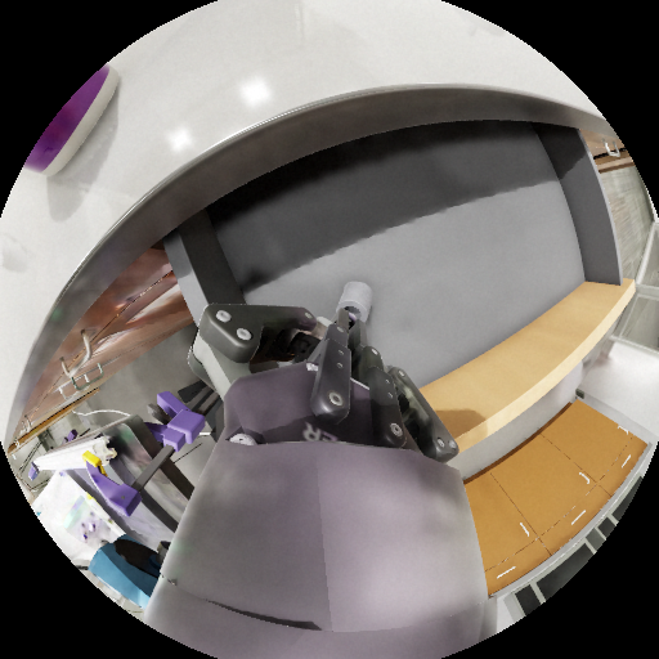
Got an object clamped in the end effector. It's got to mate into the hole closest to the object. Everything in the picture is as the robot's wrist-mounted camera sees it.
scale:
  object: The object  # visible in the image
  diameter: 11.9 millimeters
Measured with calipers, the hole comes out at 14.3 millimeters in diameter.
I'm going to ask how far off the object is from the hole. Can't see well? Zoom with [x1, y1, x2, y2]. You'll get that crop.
[310, 240, 440, 370]
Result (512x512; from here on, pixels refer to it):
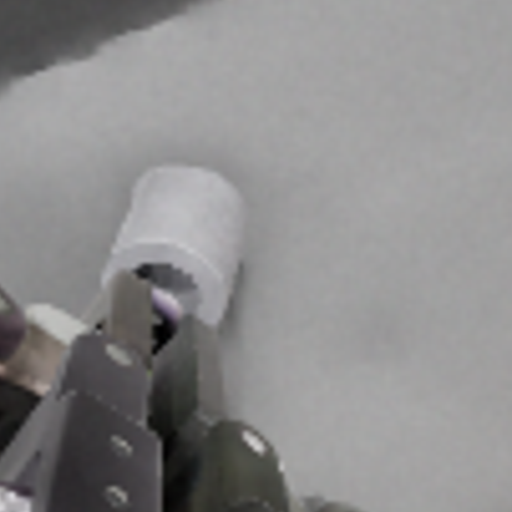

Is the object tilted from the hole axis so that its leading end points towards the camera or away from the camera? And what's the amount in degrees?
Can't tell exactly from this view: probably between 21° towards and 7° away. A closer look or another angle would help.

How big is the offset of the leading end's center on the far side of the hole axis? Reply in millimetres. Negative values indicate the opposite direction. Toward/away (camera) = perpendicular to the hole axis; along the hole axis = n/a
1.7

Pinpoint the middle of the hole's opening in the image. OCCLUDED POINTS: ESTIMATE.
x=162, y=293

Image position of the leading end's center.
x=153, y=306

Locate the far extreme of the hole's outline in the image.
x=152, y=320

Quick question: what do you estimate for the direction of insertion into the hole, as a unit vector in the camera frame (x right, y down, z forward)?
[0.30, -0.66, 0.69]

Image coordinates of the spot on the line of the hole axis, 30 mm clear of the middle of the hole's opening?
x=119, y=407

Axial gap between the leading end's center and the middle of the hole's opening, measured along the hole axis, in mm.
2.5 mm

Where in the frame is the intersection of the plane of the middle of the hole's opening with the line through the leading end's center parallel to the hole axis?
x=156, y=298

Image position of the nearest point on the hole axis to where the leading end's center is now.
x=159, y=302
